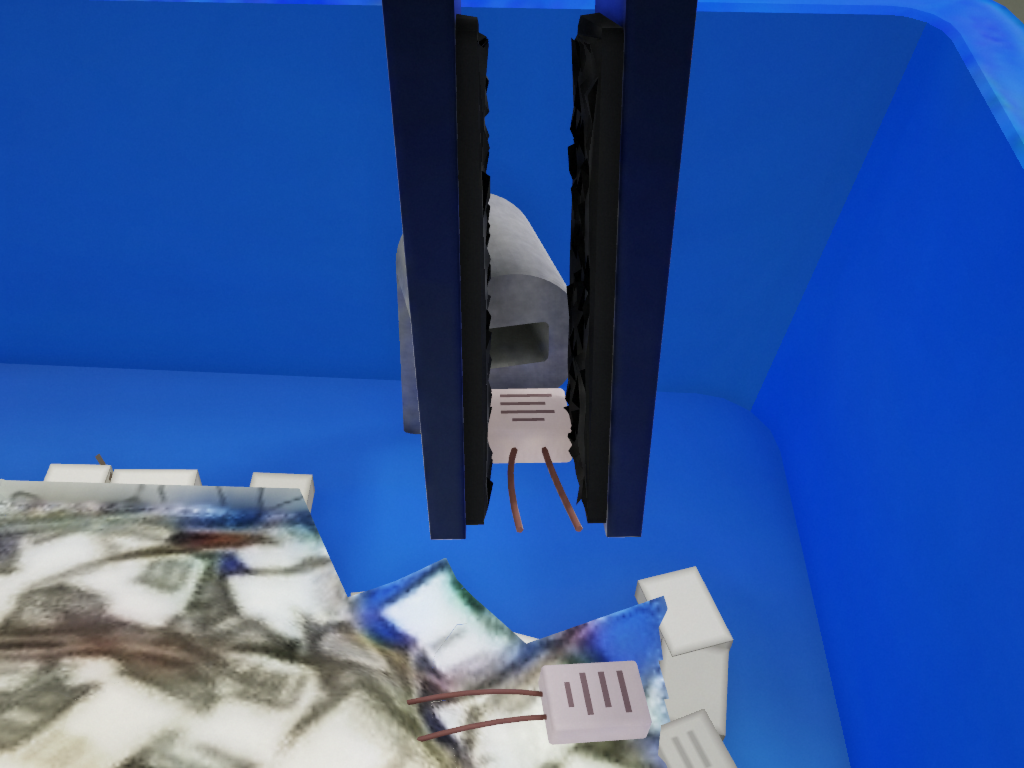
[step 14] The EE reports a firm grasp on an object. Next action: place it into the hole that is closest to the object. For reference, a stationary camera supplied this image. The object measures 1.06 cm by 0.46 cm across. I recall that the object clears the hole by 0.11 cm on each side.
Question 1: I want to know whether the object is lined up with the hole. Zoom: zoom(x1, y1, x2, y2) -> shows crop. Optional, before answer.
zoom(350, 300, 720, 670)
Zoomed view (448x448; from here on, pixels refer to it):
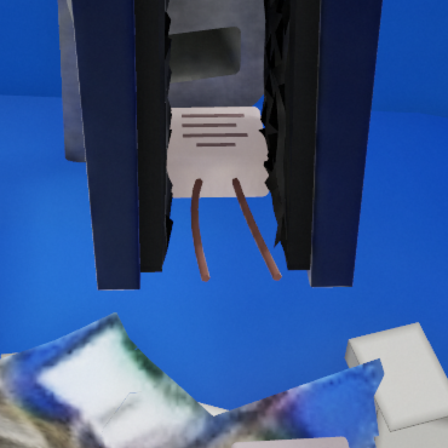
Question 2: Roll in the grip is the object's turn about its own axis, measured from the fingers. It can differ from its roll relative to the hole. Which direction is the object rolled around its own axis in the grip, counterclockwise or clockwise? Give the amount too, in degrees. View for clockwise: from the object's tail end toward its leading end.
0°
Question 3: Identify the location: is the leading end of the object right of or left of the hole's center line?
left
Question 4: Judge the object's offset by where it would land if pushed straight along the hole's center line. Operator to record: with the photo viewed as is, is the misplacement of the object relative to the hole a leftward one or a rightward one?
Leftward
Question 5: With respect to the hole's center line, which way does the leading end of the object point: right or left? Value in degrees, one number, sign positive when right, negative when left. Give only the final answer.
6
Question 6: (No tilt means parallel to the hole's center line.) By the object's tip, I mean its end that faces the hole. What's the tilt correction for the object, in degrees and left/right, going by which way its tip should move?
6° left
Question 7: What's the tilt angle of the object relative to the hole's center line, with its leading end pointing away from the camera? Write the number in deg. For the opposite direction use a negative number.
17
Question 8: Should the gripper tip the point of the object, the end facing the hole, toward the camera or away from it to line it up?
Toward the camera
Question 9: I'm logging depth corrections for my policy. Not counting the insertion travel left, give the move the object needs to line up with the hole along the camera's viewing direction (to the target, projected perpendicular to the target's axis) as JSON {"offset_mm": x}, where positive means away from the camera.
{"offset_mm": -2}
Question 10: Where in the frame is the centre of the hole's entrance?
[188, 56]
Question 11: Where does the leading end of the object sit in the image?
[211, 124]
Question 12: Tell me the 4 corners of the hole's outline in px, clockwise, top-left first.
[134, 39], [241, 25], [240, 73], [136, 87]
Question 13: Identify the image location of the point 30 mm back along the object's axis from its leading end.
[224, 251]
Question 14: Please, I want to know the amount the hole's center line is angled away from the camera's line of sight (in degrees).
34°
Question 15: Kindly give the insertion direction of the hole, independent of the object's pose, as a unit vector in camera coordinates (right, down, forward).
[-0.23, -0.55, 0.80]
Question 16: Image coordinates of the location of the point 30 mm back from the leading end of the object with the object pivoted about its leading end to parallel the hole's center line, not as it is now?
[291, 309]
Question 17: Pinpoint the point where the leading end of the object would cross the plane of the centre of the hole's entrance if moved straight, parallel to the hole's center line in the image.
[187, 68]
